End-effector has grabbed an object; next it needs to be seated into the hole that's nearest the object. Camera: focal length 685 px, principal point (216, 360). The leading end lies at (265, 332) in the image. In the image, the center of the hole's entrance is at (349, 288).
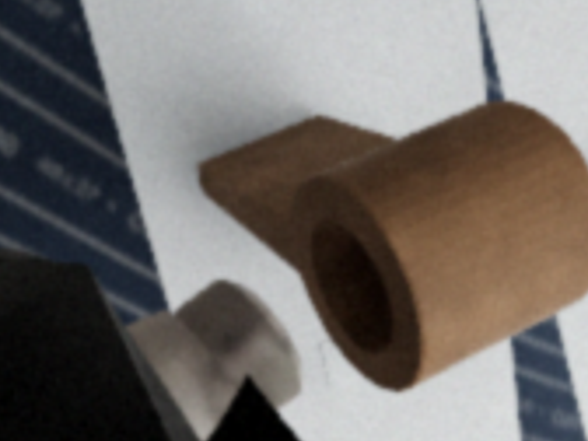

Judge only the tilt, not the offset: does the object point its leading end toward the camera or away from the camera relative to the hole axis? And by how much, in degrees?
Away, 1.2 deg
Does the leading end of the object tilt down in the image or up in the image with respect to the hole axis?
Up
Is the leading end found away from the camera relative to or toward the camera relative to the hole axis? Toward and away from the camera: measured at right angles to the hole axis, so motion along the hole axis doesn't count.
Toward
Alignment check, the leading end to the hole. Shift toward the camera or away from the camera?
Away
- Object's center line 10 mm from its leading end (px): (216, 367)
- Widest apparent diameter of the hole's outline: 144 px
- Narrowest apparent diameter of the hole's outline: 60 px
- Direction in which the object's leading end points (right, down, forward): [0.80, -0.57, 0.22]
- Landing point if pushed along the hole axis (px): (390, 273)
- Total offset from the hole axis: 17.8 mm
